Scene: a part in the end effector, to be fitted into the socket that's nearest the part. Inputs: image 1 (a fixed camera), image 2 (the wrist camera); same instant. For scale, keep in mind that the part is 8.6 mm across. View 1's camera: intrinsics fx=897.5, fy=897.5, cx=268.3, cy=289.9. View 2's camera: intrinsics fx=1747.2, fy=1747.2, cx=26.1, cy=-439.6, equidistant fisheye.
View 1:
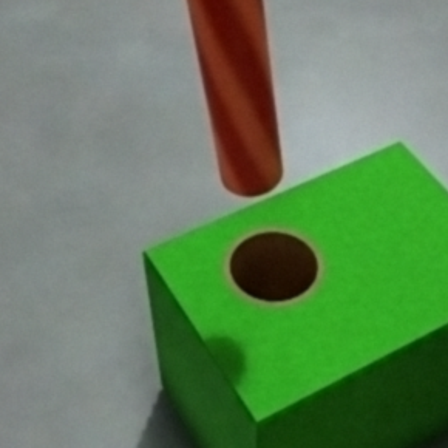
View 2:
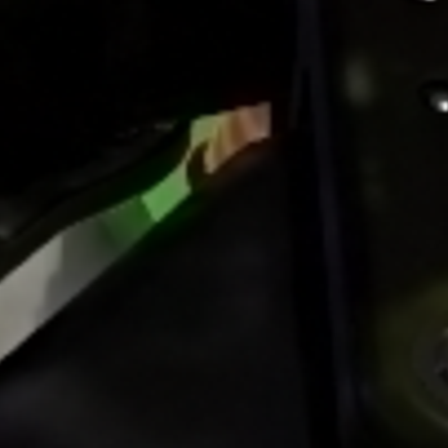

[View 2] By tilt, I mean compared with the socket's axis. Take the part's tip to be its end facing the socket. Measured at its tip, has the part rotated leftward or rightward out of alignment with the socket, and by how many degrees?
Rightward, 7°

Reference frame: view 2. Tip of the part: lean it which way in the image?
Left

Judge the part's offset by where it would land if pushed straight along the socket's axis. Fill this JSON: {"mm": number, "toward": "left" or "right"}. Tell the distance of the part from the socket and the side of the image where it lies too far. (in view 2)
{"mm": 4, "toward": "left"}

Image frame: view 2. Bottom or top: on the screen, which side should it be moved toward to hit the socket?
top

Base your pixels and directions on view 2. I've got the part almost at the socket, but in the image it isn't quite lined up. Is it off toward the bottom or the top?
bottom

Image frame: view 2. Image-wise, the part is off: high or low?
Low

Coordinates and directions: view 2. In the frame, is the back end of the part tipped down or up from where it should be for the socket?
up

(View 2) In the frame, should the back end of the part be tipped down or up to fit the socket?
down
